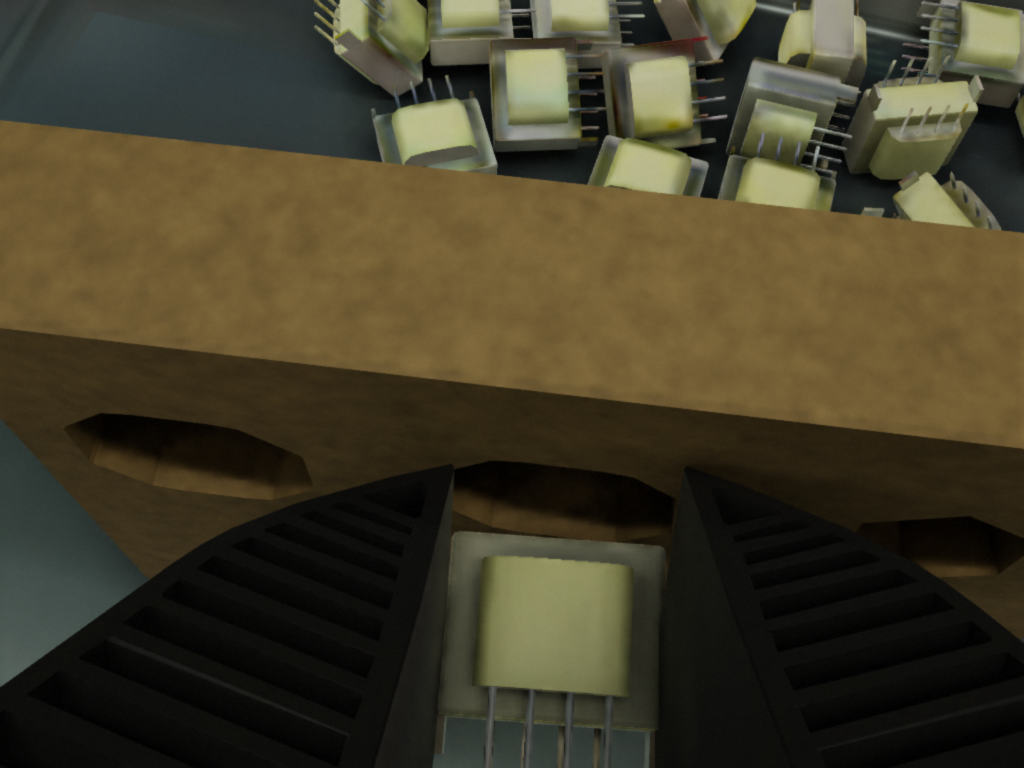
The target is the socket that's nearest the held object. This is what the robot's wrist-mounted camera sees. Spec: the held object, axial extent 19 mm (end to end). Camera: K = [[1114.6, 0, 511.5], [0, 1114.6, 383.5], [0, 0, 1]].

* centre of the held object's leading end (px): (557, 543)
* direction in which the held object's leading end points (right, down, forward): [0.07, -0.95, 0.30]
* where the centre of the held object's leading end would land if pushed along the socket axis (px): (561, 505)
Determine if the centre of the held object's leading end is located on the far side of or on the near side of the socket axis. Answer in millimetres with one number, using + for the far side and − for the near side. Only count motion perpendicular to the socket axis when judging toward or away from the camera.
0
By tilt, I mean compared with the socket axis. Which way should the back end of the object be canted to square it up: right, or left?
It should be canted left.
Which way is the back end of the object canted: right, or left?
It's canted right.
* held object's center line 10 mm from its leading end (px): (550, 665)
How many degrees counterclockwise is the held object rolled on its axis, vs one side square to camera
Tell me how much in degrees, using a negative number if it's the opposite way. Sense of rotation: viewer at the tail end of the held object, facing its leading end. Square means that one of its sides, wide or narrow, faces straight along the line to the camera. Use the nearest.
-2
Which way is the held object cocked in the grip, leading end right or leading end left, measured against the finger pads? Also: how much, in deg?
1° right
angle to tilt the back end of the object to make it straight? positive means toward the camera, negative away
+9°
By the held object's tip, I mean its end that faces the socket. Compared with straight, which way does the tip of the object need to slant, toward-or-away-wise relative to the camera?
Away from the camera
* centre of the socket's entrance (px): (557, 504)
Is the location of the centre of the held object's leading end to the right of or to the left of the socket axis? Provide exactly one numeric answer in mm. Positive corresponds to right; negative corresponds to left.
0
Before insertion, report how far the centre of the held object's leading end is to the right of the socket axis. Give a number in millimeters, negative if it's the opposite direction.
0
